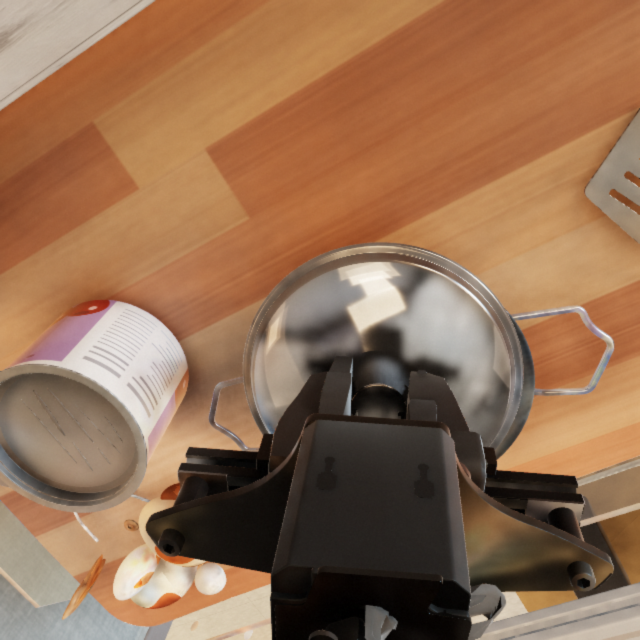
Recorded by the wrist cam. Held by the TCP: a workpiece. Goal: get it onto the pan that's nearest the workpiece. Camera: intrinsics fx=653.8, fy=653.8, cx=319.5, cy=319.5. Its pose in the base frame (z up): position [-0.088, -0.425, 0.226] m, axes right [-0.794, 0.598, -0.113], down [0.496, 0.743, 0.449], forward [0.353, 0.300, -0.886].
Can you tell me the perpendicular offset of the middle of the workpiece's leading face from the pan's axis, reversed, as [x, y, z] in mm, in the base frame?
[4.6, 15.6, 0.0]
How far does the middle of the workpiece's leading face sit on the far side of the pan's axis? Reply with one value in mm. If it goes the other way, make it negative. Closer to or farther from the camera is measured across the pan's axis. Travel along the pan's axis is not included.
-15.3
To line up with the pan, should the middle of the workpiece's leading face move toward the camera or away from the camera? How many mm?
Away, 15.3 mm
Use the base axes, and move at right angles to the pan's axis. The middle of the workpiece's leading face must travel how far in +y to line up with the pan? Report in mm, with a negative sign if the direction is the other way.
15.6
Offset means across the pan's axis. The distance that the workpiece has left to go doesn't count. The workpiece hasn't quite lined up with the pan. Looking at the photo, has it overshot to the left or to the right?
It has overshot to the left.
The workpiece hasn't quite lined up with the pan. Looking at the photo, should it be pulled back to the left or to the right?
It should be pulled back to the right.
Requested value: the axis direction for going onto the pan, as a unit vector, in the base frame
[0.00, 0.00, -1.00]
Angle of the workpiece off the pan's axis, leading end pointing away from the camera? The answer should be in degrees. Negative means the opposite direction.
8
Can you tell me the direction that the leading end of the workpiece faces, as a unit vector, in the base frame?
[0.08, 0.10, -0.99]
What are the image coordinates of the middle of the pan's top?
(395, 390)
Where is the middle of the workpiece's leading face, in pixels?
(379, 377)
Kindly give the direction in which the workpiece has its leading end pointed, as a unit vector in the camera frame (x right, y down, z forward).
[0.11, -0.33, 0.94]
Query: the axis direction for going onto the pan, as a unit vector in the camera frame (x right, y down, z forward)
[0.11, -0.45, 0.89]
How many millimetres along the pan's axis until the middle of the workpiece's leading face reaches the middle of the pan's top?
16.6 mm
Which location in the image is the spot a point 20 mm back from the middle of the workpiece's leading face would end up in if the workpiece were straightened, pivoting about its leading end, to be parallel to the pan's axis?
(377, 412)
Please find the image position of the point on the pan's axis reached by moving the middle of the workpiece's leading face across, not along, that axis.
(395, 417)
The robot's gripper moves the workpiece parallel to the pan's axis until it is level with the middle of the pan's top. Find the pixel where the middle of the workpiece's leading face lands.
(381, 352)
